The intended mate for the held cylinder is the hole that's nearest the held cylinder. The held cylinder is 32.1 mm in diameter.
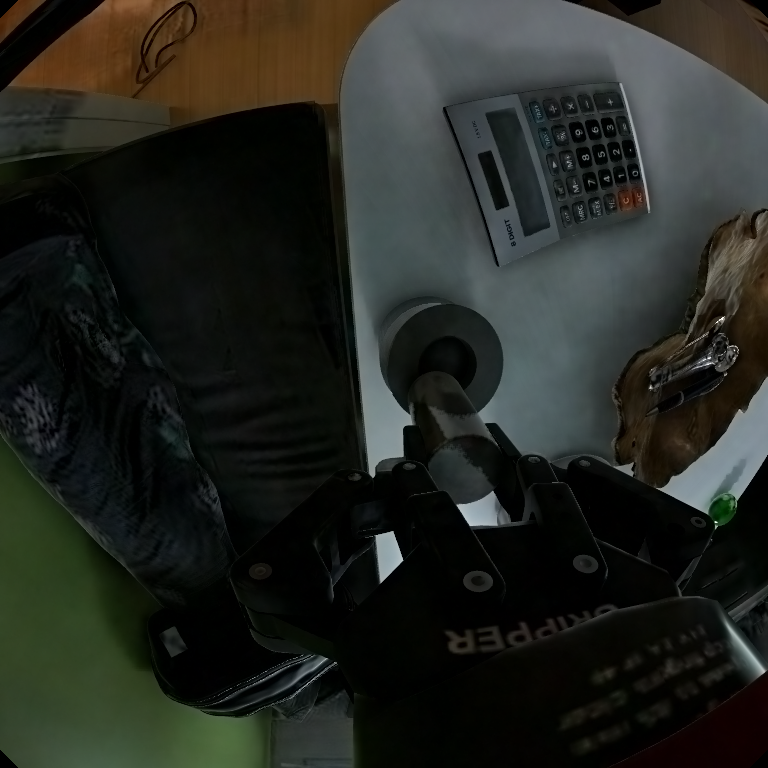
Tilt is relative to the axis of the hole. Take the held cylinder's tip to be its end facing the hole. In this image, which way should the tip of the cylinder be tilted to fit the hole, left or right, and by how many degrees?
Left, 7.1 degrees

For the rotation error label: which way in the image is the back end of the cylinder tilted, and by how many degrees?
Left, 7.1°

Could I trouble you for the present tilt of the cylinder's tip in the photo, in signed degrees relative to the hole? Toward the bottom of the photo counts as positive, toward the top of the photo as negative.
-5.4°

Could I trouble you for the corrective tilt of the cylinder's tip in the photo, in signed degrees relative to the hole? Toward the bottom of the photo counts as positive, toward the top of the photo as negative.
+5.4°

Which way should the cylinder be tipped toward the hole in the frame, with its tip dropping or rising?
dropping

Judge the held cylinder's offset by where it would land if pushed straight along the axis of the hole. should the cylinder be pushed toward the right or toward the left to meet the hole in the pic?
toward the right

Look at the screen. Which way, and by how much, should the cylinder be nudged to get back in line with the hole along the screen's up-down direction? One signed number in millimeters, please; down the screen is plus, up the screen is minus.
-17 mm

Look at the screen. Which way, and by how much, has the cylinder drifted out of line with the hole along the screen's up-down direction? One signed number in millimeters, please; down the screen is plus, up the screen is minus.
+17 mm

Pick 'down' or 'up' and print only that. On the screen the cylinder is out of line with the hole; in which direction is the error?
down
